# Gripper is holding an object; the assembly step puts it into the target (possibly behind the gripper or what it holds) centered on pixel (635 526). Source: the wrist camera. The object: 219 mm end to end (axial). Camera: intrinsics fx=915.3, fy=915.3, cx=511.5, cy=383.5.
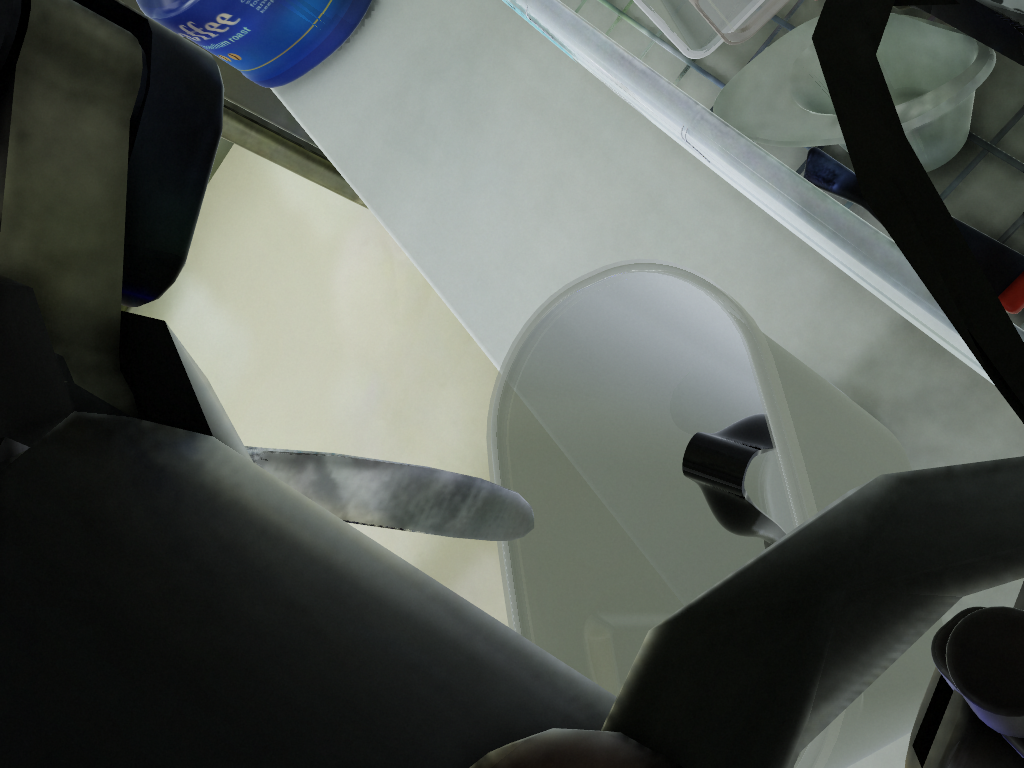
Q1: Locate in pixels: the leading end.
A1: x=532, y=526

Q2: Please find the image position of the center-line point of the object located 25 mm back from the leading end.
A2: x=475, y=517

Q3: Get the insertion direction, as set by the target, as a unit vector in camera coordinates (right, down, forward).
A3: [0.60, 0.21, 0.77]

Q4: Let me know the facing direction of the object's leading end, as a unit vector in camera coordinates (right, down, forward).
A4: [0.66, 0.21, 0.72]

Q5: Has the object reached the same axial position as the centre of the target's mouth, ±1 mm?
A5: no

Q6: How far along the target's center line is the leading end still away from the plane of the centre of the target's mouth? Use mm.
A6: 12.3 mm

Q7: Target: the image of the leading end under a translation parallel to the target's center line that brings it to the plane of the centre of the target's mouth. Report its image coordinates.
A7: x=555, y=529

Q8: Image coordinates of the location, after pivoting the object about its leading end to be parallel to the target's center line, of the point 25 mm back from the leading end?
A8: x=480, y=518

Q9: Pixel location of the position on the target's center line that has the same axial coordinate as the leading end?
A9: x=613, y=523

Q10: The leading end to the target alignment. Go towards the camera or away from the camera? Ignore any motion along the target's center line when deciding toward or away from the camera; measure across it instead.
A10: towards

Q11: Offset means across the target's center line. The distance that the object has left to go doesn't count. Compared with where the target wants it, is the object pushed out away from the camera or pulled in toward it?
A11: Pushed out

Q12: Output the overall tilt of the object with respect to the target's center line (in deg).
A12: 5
